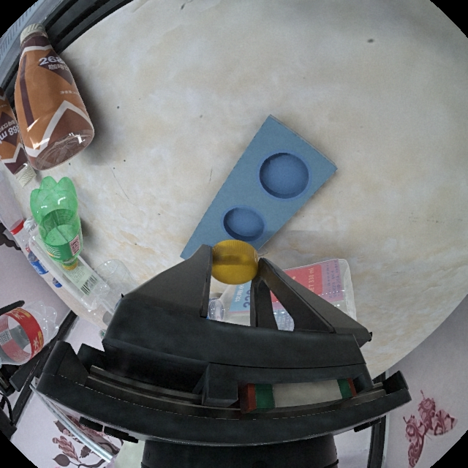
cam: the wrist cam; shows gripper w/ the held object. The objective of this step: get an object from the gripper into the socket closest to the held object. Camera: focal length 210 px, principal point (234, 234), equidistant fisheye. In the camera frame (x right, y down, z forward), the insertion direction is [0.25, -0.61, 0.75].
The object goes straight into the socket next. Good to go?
No. Tilt the object's rear end 11° left, pivoting on its leading end. Move the object 1 mm left and 3 mm to the far side. Then guide it straight in.
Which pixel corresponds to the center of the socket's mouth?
(243, 225)
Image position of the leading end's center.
(233, 257)
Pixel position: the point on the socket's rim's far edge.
(238, 240)
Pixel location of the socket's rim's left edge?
(223, 218)
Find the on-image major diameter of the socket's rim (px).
42
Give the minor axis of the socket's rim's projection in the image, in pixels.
33
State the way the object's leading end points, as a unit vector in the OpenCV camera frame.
[0.06, -0.64, 0.76]
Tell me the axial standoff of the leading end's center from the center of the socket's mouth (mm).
36
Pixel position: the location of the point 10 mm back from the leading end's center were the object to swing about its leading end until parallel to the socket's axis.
(229, 269)
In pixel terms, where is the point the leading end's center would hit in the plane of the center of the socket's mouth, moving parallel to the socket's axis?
(245, 223)
